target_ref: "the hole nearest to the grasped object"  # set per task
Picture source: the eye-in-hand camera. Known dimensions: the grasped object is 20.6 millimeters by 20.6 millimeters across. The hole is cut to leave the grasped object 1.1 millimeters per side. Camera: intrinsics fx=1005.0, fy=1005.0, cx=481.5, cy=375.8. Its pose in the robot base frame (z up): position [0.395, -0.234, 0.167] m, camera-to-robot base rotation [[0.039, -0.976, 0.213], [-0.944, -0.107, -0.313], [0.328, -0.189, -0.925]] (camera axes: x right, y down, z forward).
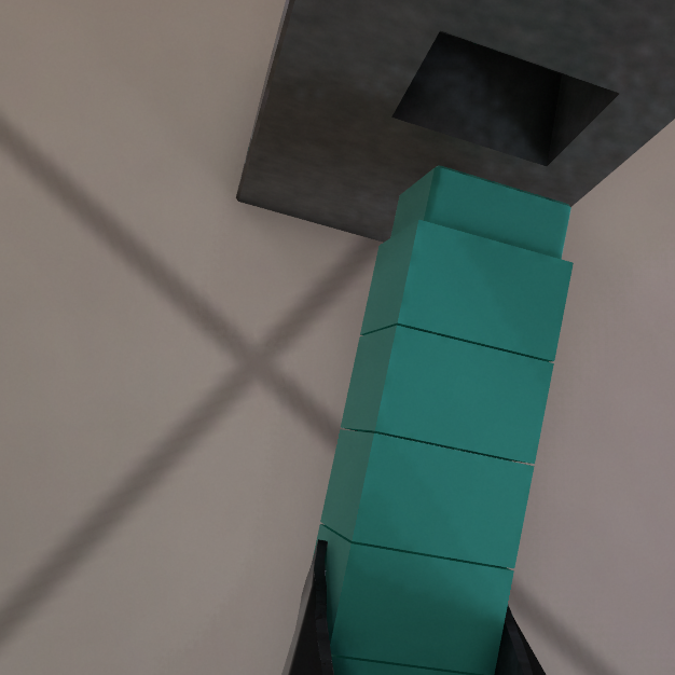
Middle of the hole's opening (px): (499, 106)
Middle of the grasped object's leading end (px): (482, 199)
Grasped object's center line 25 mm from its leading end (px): (445, 382)
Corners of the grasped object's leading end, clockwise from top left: (398, 194), (436, 163), (574, 204), (520, 229)
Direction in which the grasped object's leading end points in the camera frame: [0.19, -0.98, 0.10]
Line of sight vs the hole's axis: 60°
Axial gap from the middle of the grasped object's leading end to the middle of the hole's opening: 8.8 mm
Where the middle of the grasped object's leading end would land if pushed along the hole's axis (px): (493, 140)
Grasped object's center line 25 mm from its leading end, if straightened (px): (450, 378)
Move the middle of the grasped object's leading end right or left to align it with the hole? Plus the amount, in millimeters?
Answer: 0.0 mm
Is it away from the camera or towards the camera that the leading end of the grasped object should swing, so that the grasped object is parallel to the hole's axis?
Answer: Away
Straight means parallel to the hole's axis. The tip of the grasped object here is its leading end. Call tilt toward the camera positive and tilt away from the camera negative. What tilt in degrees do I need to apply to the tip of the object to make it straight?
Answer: -9°
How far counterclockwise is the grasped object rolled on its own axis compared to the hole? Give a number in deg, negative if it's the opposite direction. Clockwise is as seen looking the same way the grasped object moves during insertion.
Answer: -2
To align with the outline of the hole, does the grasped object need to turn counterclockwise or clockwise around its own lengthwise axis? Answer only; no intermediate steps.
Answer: Counterclockwise
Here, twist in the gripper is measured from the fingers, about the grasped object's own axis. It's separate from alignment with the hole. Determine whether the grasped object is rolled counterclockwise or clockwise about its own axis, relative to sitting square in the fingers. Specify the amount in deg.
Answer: 2° clockwise
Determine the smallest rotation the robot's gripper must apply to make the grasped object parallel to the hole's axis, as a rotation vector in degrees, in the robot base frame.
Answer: [1, 9, -1]
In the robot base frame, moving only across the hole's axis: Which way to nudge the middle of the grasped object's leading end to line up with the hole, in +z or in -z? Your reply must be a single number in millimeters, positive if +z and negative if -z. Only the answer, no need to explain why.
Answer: 8.9
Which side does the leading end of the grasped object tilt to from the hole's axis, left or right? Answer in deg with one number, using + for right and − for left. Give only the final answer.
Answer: 1
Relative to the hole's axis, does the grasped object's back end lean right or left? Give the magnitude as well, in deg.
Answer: 1° left
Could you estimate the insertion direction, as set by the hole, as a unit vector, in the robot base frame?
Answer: [0.99, -0.13, 0.00]
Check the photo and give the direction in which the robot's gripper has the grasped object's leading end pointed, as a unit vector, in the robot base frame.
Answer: [0.98, -0.11, 0.16]
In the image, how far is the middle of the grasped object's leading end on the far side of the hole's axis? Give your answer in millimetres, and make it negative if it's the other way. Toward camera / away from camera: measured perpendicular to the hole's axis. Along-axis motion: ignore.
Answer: 9.2
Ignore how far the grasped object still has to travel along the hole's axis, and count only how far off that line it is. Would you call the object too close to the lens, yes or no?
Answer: No
